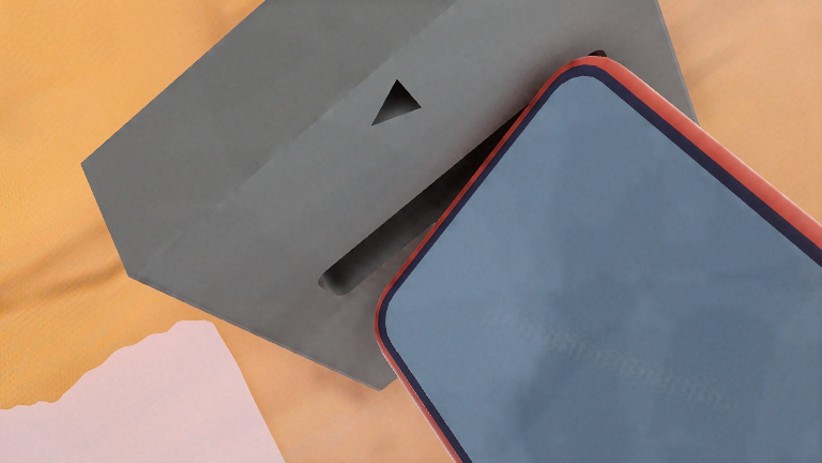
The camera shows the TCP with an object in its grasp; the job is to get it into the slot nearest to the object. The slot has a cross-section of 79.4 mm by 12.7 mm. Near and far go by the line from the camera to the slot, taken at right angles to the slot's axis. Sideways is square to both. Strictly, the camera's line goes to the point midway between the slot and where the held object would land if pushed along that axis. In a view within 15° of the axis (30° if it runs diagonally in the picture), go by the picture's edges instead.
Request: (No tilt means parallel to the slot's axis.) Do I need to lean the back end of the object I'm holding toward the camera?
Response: No.

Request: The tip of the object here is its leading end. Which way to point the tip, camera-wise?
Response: Toward the camera.

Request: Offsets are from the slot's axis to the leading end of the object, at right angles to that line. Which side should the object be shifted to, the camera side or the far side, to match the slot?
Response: The far side, 2 mm.

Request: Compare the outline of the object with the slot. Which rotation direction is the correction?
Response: Clockwise

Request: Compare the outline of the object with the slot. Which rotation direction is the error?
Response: Counterclockwise

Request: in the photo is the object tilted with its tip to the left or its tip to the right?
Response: left
